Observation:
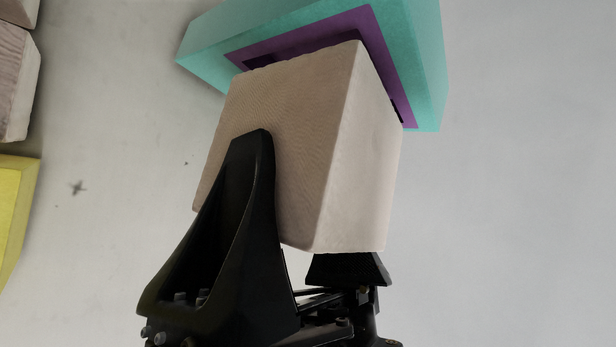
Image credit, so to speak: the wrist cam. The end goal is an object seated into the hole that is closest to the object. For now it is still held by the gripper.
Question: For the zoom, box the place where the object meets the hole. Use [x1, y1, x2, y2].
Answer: [150, 0, 470, 320]
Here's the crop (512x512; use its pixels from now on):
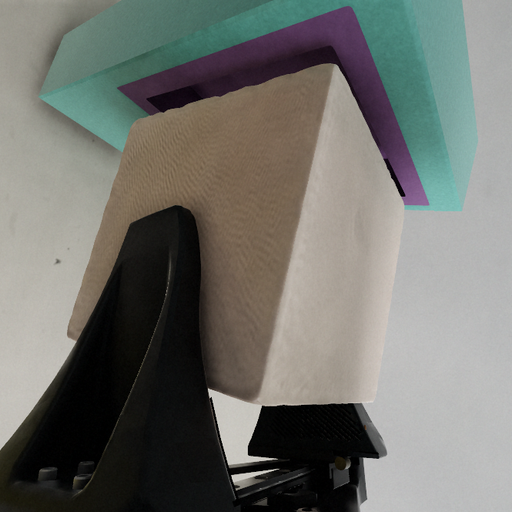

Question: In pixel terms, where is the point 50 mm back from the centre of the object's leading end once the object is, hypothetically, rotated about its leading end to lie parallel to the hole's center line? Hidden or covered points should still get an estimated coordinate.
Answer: (239, 287)

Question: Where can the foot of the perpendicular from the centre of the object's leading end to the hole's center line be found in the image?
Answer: (275, 170)

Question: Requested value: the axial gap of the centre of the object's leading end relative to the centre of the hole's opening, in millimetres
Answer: 9 mm

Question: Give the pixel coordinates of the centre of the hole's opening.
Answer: (281, 149)

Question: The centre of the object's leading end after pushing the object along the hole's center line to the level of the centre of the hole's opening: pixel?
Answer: (284, 142)

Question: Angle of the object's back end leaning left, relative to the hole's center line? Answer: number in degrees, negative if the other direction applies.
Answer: -4.3

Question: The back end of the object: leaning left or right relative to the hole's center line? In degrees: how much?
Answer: right, 4.3°

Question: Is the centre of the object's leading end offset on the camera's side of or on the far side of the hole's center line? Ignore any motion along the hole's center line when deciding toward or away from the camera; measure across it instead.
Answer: camera's side

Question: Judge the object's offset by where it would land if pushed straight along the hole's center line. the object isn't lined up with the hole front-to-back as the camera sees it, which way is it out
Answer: forward, toward the camera

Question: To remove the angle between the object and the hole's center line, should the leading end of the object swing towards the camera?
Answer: yes

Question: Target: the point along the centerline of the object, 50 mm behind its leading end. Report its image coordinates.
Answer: (249, 288)

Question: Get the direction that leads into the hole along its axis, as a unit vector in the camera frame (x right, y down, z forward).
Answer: [0.29, -0.95, 0.13]

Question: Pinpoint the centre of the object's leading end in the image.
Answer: (277, 164)

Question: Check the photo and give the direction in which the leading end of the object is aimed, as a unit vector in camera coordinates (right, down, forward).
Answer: [0.22, -0.96, 0.18]
